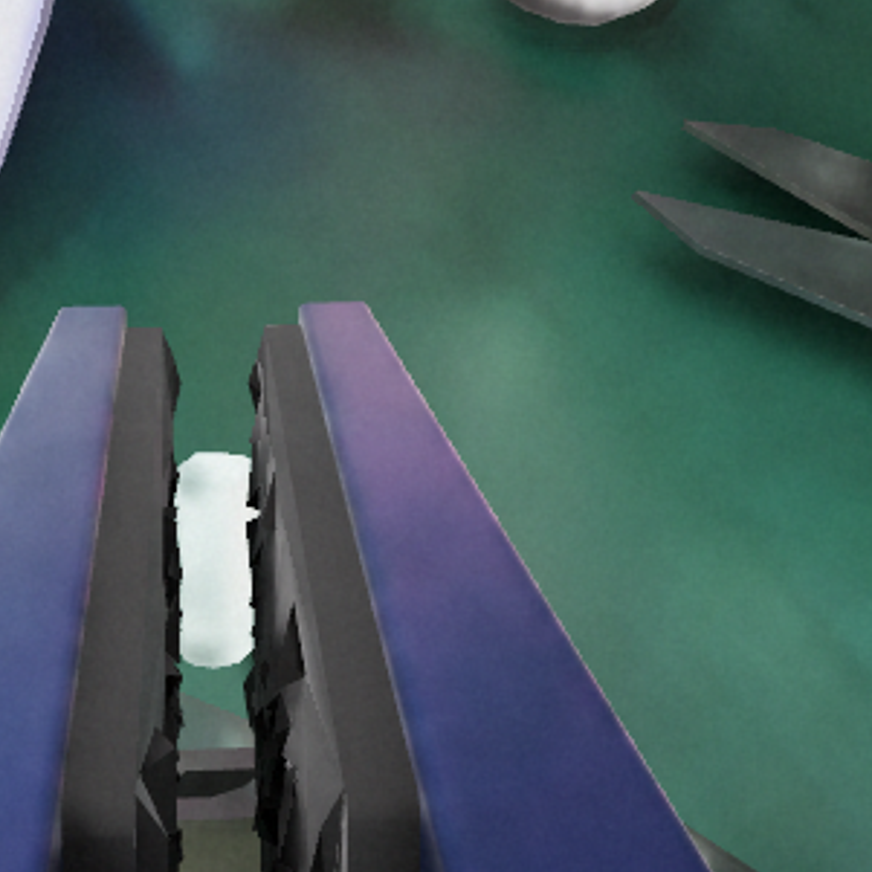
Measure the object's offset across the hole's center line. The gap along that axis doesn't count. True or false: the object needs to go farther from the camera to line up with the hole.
False
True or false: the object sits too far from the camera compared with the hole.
True
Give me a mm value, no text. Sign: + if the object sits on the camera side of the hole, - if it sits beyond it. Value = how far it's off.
-2
